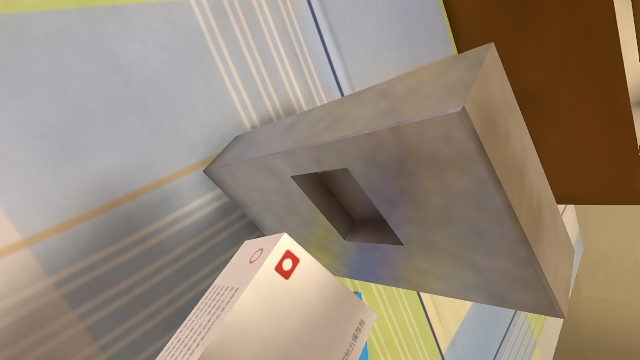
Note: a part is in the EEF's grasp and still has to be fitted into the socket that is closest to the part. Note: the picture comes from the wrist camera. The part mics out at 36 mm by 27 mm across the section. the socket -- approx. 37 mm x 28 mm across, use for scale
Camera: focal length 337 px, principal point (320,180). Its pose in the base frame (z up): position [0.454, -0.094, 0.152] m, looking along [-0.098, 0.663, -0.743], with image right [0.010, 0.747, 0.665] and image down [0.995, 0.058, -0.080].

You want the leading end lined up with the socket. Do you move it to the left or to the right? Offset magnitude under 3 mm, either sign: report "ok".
ok
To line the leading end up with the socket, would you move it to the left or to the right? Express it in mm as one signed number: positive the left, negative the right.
0.2
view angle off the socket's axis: 61°
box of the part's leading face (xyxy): [245, 231, 379, 314]
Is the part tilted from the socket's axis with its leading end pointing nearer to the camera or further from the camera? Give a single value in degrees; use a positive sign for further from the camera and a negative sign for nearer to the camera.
1
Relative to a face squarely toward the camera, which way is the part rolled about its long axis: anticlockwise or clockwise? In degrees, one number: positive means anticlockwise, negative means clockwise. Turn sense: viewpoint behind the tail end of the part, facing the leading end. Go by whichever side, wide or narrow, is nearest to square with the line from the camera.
-26
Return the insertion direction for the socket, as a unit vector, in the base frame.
[-0.75, 0.66, 0.00]
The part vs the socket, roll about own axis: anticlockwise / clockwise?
anticlockwise
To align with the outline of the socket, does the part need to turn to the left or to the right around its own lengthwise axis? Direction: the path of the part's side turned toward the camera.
right
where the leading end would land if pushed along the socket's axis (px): (350,204)
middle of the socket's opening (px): (346,210)
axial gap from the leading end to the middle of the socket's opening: 27.9 mm
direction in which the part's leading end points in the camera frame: [0.49, -0.70, 0.52]
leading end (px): (308,275)
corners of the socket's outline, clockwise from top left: (289,176), (346,167), (404,245), (345,241)
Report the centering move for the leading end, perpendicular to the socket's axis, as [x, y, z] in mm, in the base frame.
[2.0, 2.2, -4.2]
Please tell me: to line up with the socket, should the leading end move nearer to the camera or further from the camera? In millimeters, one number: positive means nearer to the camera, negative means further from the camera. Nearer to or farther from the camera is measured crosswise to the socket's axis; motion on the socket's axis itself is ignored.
-5.2
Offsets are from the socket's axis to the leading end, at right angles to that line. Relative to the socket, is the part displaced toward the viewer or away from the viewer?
Toward the viewer
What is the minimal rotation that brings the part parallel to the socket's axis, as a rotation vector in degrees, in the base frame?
[0, 0, 0]
